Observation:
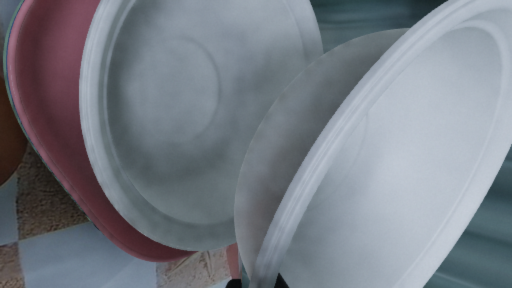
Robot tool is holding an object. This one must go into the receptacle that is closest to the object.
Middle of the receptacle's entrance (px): (239, 98)
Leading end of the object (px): (319, 151)
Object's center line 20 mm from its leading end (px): (360, 176)
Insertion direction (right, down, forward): [-0.73, -0.16, 0.66]
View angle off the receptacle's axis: 45 degrees
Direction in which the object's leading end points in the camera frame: [-0.63, -0.44, 0.64]
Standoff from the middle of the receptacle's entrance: 39.8 mm
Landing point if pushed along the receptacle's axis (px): (245, 136)
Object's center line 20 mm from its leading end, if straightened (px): (366, 161)
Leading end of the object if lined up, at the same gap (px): (314, 107)
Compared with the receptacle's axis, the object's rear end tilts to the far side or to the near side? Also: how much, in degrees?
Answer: 2 degrees to the near side
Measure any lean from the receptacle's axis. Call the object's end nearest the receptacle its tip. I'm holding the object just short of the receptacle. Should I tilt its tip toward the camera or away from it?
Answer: Toward the camera.
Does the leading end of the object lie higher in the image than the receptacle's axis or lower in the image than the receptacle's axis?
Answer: Lower
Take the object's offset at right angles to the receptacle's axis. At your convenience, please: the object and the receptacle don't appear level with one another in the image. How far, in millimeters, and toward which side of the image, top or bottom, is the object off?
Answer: Toward the bottom, 16.3 mm
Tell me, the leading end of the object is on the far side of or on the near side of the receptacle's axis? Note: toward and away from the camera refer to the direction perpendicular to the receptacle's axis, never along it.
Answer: Far side
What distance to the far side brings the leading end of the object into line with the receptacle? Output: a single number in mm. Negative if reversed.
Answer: -7.8
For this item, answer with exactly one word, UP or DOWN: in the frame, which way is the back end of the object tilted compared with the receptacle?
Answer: DOWN
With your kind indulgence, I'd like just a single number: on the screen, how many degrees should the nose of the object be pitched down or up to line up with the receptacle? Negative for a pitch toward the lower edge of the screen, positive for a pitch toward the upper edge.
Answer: -17°
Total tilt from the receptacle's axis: 17 degrees
